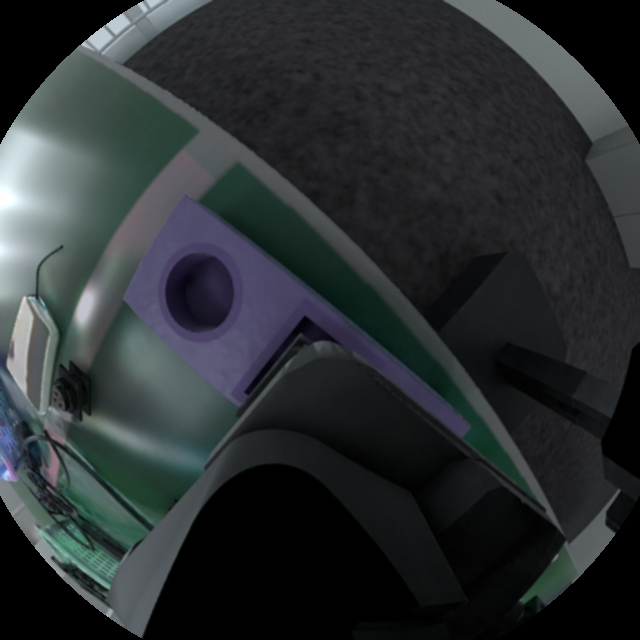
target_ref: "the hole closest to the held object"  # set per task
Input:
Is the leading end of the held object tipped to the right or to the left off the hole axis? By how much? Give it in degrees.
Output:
left, 14°
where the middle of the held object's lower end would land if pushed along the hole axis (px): (300, 390)
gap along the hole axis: 8.0 mm
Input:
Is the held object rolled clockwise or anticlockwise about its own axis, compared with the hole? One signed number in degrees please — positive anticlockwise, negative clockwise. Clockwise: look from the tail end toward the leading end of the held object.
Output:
-1
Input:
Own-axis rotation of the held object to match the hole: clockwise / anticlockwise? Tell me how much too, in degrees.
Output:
anticlockwise, 1°
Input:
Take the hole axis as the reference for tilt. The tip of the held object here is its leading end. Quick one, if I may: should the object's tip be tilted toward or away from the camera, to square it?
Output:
Away
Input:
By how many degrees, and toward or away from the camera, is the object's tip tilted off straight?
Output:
3 degrees, toward the camera.
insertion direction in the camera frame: [0.02, -0.13, 0.99]
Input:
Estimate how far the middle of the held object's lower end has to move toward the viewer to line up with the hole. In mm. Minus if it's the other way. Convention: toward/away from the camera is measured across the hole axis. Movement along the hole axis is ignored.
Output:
5.3
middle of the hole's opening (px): (305, 381)
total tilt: 14°
